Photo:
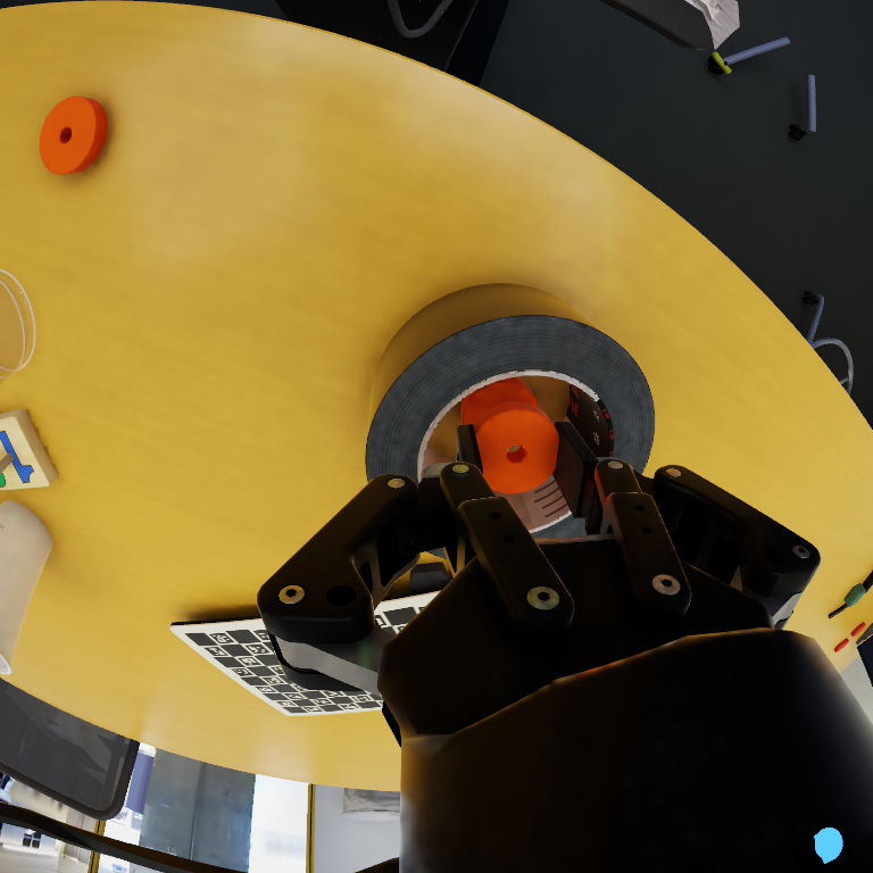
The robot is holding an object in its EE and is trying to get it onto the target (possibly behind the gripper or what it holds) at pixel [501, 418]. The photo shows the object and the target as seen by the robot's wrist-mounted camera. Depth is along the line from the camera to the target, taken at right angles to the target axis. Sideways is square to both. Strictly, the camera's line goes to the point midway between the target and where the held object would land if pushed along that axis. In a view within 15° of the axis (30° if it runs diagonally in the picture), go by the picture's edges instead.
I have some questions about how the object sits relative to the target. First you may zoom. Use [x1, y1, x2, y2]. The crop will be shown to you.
[390, 300, 580, 490]
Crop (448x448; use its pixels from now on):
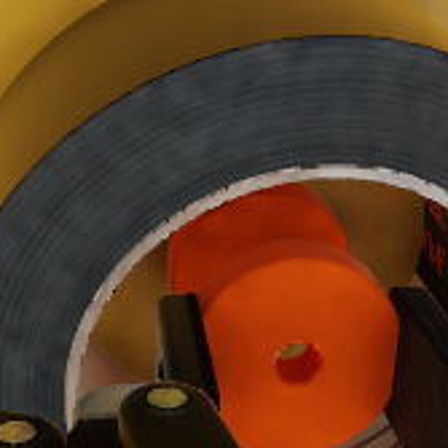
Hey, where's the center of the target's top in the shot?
[264, 278]
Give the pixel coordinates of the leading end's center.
[287, 337]
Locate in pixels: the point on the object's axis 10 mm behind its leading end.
[298, 364]
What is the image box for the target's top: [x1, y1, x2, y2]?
[172, 195, 351, 355]
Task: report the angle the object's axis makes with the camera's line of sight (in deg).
27 degrees
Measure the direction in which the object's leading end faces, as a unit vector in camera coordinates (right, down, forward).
[-0.01, -0.41, 0.91]
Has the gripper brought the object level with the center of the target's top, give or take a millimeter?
No
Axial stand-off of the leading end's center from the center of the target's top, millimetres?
28 mm
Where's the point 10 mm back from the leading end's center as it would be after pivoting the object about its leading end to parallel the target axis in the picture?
[301, 371]
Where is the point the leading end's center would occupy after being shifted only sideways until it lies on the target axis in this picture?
[298, 359]
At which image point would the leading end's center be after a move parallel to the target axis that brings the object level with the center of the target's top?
[254, 258]
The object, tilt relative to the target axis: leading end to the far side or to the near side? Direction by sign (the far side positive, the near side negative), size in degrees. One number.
9
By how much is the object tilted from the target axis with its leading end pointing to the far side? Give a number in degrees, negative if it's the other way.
9
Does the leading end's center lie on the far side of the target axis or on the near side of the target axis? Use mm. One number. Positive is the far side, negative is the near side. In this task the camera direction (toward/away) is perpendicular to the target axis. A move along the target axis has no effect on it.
-5
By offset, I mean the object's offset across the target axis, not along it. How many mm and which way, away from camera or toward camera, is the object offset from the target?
5 mm toward the camera.
